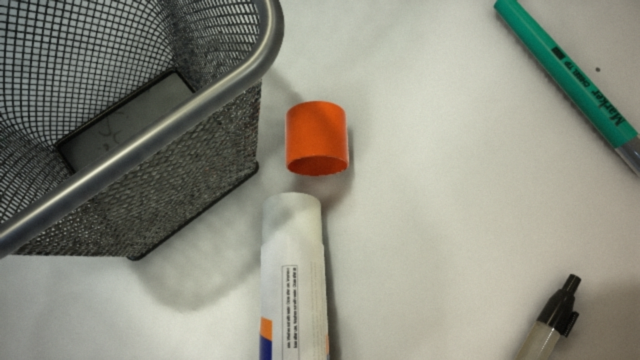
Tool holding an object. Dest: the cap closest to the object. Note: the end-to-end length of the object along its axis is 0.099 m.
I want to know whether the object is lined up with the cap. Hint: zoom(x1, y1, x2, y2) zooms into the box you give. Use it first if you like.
zoom(100, 10, 450, 360)
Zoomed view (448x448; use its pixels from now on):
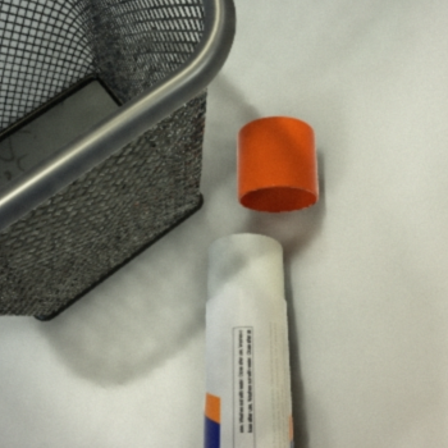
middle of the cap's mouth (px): [278, 200]
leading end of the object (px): [245, 250]
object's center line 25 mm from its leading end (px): [246, 321]
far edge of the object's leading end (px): [246, 266]
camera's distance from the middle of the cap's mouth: 19.8 cm
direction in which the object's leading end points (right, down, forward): [-0.04, -0.87, 0.49]
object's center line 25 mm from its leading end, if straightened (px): [246, 325]
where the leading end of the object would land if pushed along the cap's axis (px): [244, 205]
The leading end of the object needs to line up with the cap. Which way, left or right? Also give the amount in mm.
11.4 mm right
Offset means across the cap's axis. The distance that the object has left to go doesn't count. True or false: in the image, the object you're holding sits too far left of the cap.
True
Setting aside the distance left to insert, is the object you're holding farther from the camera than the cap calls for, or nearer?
Farther
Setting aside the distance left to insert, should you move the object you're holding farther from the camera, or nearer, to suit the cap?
Nearer
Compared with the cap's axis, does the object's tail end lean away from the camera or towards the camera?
towards
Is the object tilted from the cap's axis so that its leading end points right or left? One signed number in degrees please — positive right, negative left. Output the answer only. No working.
0
